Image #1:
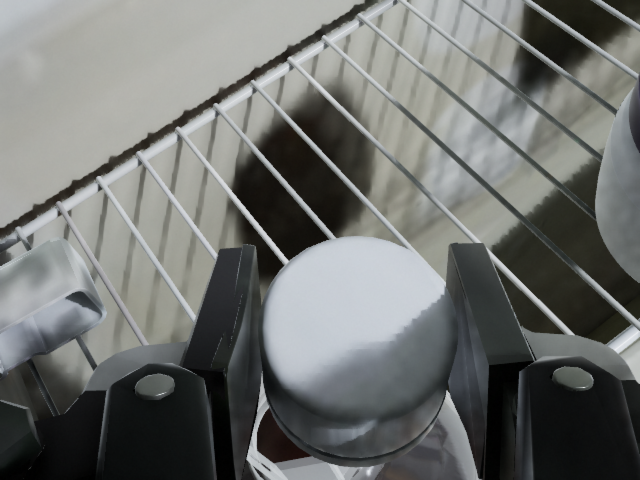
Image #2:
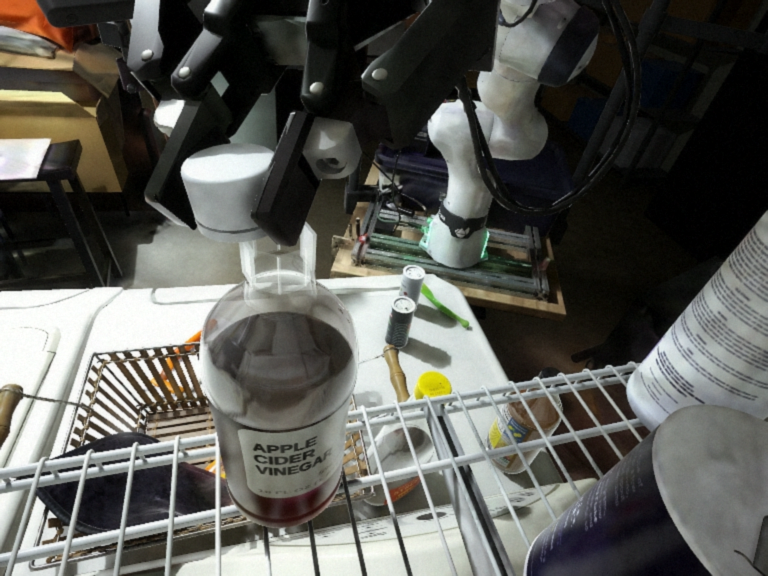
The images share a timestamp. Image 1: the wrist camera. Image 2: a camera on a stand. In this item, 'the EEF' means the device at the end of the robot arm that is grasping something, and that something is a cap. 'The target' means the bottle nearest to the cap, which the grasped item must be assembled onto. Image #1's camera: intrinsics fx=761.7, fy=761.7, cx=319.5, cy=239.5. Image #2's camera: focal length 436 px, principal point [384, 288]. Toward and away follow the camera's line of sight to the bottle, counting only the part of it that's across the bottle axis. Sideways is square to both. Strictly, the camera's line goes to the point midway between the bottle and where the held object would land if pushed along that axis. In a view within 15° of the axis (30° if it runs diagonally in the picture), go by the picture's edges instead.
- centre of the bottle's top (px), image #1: [292, 396]
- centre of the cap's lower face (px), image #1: [354, 373]
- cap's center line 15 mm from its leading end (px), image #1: [353, 337]
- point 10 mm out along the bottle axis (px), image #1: [280, 376]
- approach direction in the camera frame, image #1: [0.17, 0.51, 0.84]
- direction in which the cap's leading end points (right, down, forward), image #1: [0.05, 0.53, 0.85]
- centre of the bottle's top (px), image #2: [278, 233]
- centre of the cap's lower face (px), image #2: [244, 217]
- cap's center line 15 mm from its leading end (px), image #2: [235, 176]
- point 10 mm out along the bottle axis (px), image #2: [277, 209]
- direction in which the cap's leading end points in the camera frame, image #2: [-0.01, 0.76, 0.65]
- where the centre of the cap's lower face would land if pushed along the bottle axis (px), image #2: [245, 227]
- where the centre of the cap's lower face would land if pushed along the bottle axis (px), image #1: [357, 382]
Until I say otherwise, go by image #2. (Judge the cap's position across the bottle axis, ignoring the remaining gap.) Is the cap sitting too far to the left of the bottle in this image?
Yes
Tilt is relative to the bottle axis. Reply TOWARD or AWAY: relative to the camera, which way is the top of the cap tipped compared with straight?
AWAY
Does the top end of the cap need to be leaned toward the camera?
Yes
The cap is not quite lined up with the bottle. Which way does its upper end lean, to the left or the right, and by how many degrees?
To the left, 6°
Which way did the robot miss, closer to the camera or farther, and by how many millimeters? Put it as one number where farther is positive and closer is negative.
+5 mm
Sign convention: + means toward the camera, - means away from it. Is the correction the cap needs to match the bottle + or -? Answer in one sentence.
The correction is +.
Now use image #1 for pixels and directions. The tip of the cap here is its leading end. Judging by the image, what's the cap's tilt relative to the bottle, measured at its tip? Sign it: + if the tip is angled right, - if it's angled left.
-7°
